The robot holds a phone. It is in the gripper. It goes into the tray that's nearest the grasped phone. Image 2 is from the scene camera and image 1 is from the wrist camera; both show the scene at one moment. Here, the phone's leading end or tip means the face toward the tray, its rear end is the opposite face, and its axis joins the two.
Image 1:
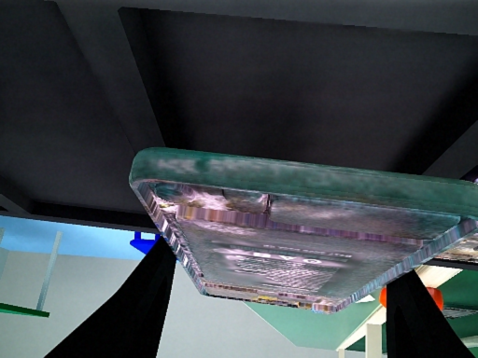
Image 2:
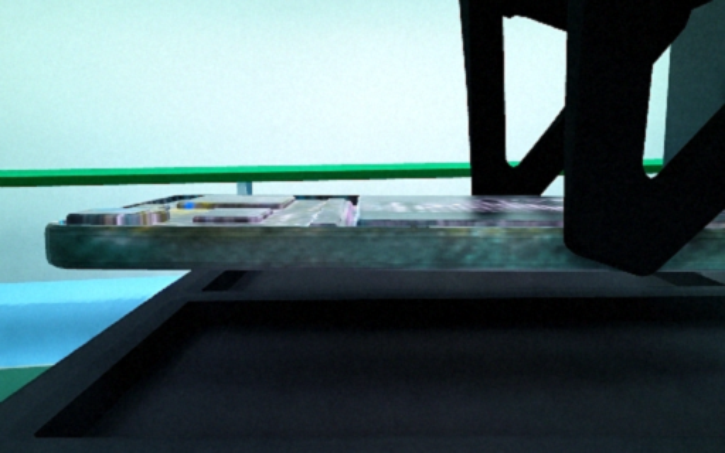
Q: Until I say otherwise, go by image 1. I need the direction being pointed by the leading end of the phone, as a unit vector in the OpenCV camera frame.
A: [0.13, -0.91, 0.39]

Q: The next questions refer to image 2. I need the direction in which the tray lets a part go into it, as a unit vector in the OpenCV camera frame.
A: [0.01, 0.99, 0.15]

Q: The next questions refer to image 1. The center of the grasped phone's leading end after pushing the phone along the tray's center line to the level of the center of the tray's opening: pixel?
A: (285, 189)

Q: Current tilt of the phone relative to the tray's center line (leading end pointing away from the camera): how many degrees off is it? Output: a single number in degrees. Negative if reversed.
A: 1

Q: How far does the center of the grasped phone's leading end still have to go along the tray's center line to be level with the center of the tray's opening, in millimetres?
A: 26.6 mm

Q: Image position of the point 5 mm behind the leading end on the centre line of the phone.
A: (279, 269)

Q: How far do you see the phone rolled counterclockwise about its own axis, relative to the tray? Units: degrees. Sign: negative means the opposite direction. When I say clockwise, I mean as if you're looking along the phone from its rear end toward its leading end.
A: 1

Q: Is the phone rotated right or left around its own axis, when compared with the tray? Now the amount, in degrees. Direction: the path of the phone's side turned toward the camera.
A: Left, 1°

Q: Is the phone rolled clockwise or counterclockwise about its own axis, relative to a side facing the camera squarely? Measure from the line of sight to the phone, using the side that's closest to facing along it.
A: Clockwise

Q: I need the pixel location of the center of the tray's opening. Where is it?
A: (285, 184)

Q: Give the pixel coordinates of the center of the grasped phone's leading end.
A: (280, 256)

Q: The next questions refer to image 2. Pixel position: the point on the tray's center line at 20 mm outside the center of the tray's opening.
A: (504, 266)

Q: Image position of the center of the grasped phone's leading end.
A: (480, 238)

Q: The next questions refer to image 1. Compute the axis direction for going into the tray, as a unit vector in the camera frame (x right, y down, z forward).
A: [0.11, -0.92, 0.38]

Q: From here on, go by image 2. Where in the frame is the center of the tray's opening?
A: (502, 348)

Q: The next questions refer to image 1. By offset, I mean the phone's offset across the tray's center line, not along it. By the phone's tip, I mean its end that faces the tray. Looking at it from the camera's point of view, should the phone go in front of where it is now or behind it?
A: front

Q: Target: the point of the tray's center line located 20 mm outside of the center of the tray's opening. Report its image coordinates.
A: (281, 234)

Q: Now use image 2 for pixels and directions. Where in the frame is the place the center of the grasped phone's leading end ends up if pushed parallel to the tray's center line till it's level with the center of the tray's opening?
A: (478, 349)

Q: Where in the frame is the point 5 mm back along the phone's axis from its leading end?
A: (481, 217)

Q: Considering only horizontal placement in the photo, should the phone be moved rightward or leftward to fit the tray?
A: It should be moved rightward.

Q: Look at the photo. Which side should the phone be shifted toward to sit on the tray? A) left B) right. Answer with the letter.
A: B

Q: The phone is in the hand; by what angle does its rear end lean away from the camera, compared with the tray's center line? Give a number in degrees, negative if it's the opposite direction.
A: 1
